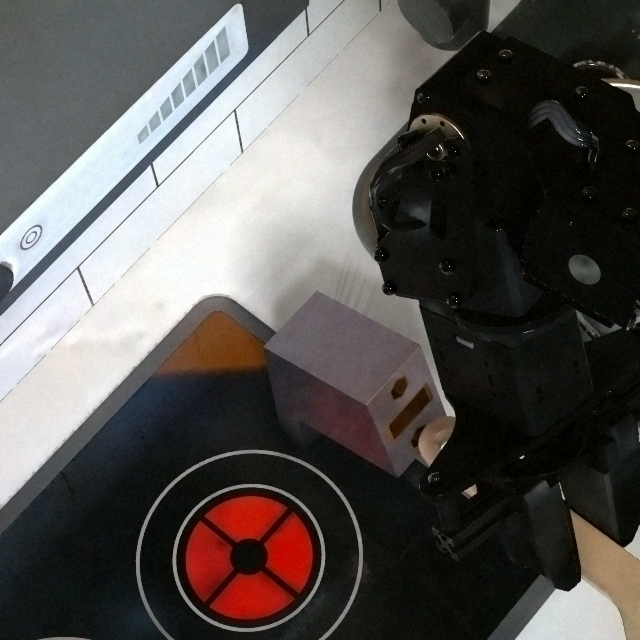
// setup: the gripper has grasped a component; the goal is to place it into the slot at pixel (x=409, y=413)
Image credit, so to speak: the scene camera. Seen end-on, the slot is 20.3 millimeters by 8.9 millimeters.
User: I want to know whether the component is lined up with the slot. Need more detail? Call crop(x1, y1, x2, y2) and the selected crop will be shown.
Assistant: crop(350, 350, 490, 490)
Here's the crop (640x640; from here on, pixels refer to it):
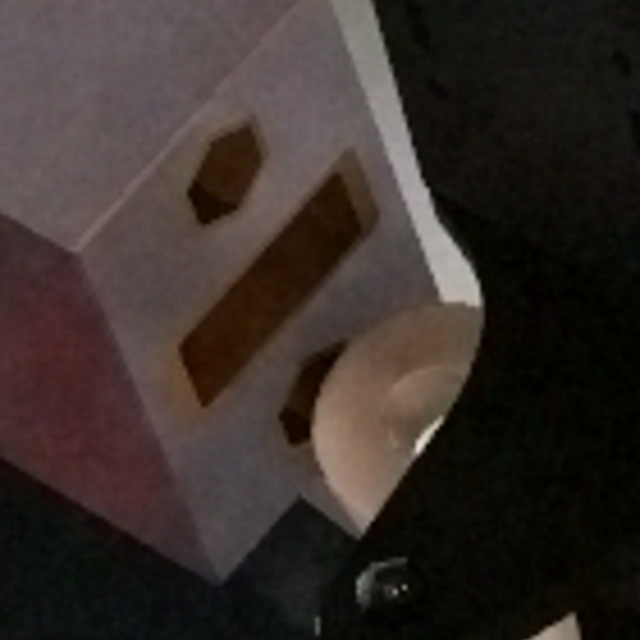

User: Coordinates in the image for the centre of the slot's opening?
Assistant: (271, 289)

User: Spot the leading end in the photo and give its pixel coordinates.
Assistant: (360, 369)

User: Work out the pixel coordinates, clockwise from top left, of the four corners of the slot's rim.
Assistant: (338, 167), (363, 232), (203, 411), (176, 347)

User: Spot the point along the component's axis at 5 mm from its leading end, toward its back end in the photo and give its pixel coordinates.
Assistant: (402, 401)

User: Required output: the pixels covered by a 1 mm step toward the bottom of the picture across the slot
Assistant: 12.6

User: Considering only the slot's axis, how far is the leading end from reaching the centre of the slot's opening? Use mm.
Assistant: 6.3 mm

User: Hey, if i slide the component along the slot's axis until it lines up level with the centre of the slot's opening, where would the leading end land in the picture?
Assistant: (301, 336)

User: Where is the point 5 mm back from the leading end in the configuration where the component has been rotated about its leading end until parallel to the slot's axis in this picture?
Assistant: (407, 396)

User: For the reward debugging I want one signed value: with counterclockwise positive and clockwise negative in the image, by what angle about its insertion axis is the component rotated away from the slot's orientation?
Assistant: 8°

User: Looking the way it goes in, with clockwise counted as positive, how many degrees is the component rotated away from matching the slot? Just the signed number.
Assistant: -8

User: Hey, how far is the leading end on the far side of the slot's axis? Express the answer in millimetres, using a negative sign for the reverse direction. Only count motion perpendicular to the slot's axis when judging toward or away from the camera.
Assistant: 7.6

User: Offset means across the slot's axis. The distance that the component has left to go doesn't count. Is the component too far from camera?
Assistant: Yes

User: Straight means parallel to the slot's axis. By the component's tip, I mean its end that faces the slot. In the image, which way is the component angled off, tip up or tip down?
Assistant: Tip up

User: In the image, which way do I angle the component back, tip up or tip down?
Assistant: Tip down

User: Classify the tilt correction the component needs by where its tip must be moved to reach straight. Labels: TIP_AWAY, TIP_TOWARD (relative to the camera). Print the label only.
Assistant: TIP_TOWARD

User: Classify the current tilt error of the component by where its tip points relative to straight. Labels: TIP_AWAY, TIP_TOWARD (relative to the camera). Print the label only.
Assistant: TIP_AWAY
